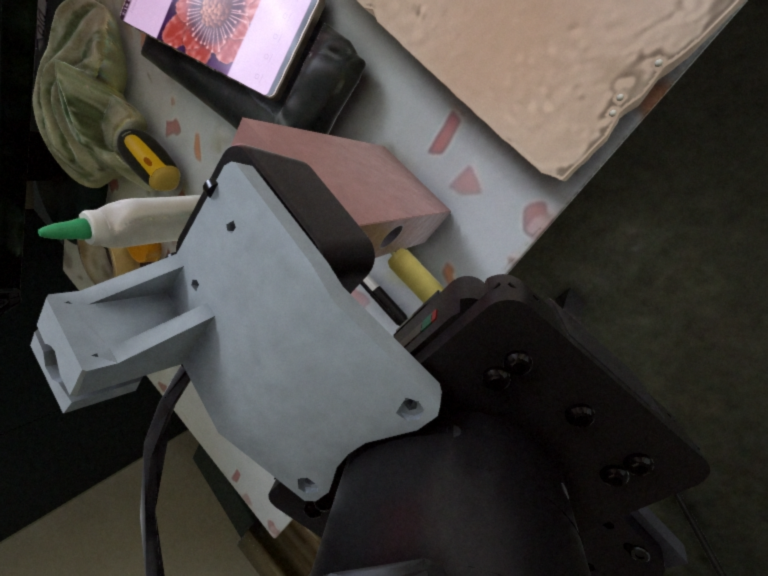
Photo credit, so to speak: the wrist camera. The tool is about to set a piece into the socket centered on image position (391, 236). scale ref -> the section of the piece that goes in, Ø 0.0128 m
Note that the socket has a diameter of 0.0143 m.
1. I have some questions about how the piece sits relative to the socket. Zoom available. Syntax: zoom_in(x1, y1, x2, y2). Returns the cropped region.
zoom_in(340, 190, 450, 300)
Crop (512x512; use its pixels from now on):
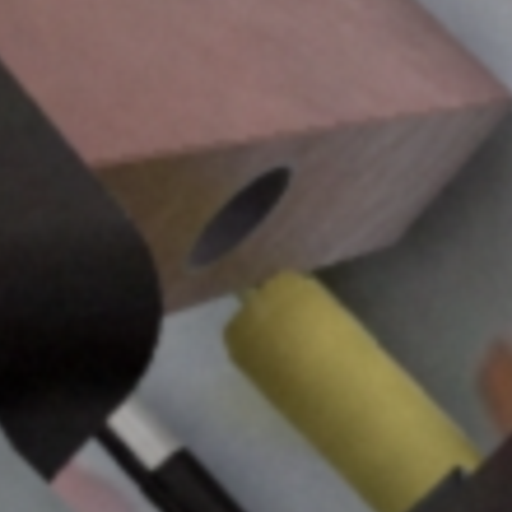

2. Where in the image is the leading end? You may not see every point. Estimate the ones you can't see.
(254, 303)

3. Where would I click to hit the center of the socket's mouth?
(239, 217)

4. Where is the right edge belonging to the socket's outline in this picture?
(290, 168)

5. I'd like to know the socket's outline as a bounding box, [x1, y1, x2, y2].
[188, 165, 291, 267]

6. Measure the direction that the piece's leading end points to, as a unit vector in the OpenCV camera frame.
[-0.68, -0.72, 0.11]

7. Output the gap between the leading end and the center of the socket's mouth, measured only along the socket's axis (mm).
4.8

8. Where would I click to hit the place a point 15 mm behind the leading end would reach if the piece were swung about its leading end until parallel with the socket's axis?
(348, 401)

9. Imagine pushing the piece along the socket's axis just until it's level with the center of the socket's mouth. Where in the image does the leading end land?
(225, 272)

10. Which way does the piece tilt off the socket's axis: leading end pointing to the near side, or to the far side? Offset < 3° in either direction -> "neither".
Near side

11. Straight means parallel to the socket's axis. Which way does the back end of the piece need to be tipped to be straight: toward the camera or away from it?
The back end needs to be tipped toward the camera.

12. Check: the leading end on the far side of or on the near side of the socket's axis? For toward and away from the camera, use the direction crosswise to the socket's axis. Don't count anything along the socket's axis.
Far side

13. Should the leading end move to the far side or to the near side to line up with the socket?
Near side
